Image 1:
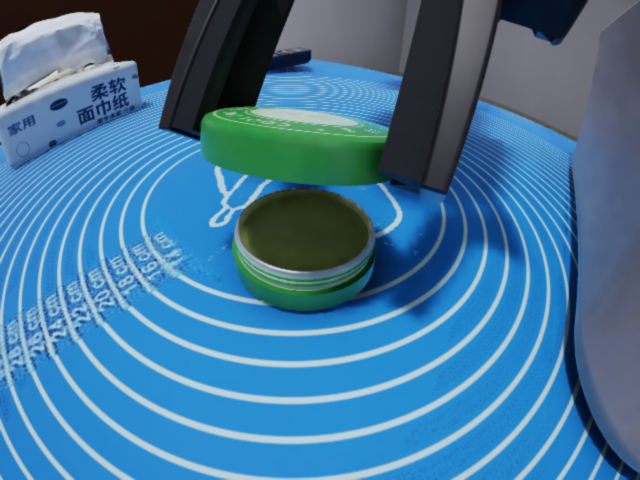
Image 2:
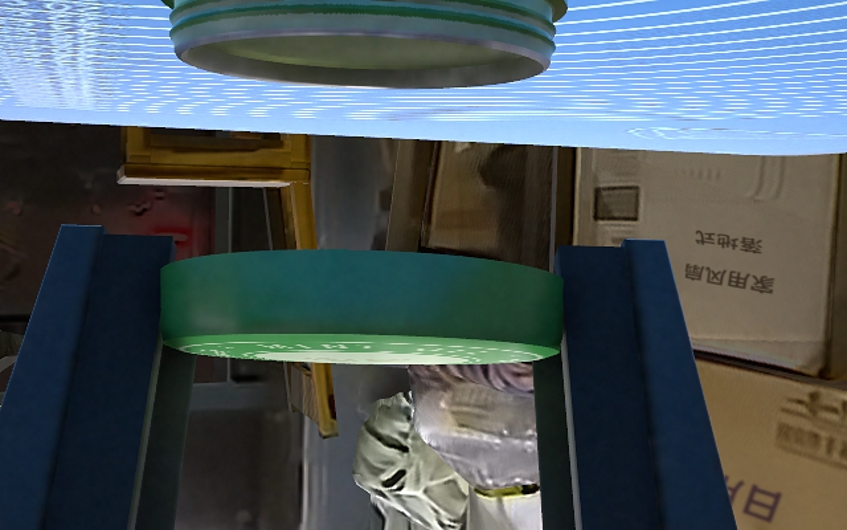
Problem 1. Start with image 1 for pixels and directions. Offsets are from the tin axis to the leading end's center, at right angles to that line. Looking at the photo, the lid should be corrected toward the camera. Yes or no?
No
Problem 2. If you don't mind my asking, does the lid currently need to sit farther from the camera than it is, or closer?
farther
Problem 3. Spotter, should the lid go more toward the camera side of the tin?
No
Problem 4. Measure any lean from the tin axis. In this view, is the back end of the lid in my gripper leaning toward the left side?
No
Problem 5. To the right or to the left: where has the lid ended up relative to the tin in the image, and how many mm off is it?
To the left, 1.7 mm
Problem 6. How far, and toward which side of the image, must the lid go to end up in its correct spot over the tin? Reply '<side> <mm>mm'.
right 1.7mm
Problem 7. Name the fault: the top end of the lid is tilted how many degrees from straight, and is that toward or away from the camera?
11.1 degrees away from the camera
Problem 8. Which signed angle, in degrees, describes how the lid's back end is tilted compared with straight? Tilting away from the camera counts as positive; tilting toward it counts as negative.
+11.1°
